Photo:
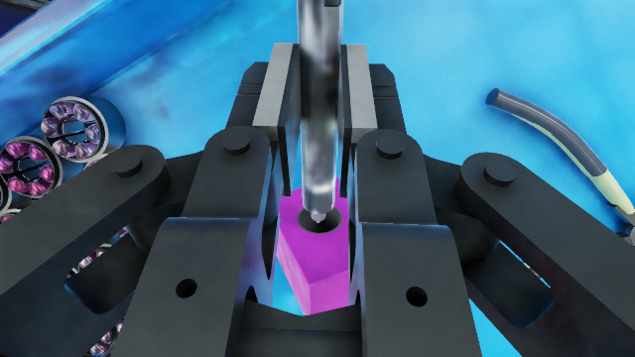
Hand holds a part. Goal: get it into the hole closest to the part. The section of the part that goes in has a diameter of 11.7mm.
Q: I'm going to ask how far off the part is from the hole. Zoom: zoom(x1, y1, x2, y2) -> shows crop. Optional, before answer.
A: zoom(200, 100, 380, 280)
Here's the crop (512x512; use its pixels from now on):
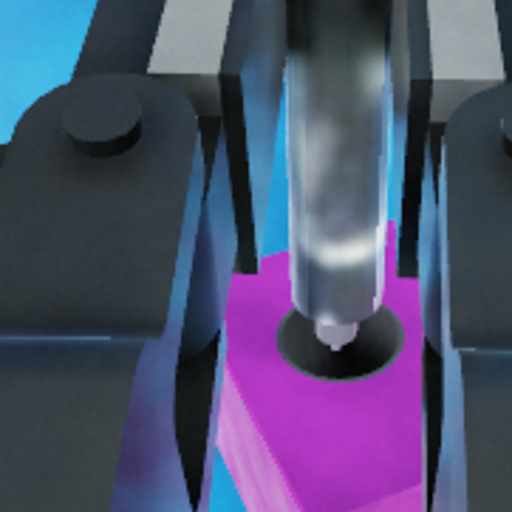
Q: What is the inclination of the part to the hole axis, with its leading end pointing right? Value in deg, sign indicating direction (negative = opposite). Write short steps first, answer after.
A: Leading end at x=336, y=349
30 mm back along its center line: x=337, y=167
If it were straight, that would be at x=333, y=165
The difference has a component of 4.1 px right
At about 8.57 px/mm, that's 4.1 / 8.57 = 0.5 mm
Its rear end leans asin(0.5 / 30) = 1° that way, so its leading end points left
Answer: -1
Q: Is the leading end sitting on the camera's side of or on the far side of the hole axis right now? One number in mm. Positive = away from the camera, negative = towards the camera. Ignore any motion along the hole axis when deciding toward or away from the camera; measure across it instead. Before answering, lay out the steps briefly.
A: Leading end at x=336, y=349, hole at x=340, y=335
Gap along the axis ≈ 5.0 mm
Pushed straight in, it lands at x=336, y=375
Its miss has a component of 39.5 px towards the camera
Scale that way ≈ 5.07 px/mm
Offset = 39.5 / 5.07 = 7.8 mm
Answer: -7.8
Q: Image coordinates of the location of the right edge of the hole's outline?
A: x=400, y=334
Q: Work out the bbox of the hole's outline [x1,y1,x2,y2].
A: [281, 295, 399, 378]
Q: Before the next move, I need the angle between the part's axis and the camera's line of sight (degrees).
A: 44
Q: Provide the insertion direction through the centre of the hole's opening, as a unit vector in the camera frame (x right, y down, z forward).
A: [0.01, 0.79, 0.61]
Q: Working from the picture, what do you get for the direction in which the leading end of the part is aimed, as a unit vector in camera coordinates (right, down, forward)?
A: [0.00, 0.78, 0.63]
